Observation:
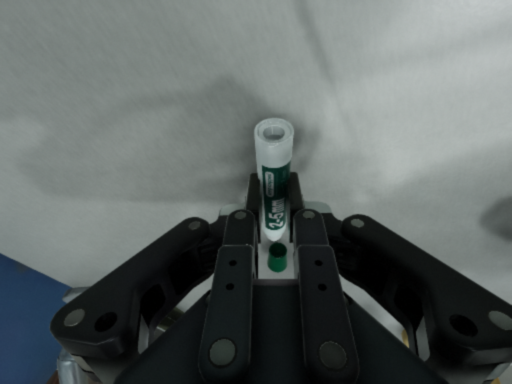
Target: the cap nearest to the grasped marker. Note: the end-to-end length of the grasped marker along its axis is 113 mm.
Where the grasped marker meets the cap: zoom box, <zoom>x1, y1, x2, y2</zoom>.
<zoom>230, 200, 330, 300</zoom>
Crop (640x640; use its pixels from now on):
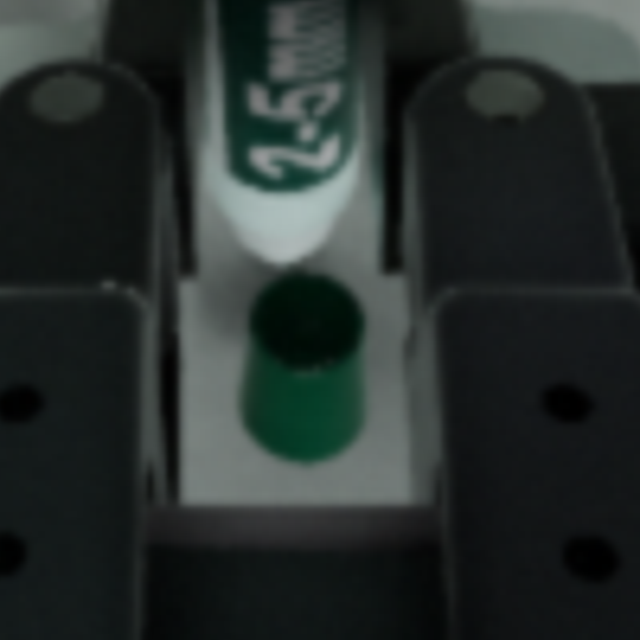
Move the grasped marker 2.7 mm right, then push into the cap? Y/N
No. Tilt the grasped marker's back end 6° to the far side, pivoting on its leading end. Then make that move, and guide it straight in.
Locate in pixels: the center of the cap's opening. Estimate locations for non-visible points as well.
(306, 321)
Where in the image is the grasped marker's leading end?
(288, 253)
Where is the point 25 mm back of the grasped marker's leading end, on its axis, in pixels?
(288, 155)
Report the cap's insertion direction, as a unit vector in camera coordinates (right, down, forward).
[0.04, 0.67, 0.74]
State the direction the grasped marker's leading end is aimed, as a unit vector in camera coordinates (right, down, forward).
[0.06, 0.59, 0.81]
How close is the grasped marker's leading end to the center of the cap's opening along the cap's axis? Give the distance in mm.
17.1 mm
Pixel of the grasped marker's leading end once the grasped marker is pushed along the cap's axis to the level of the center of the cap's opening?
(286, 321)
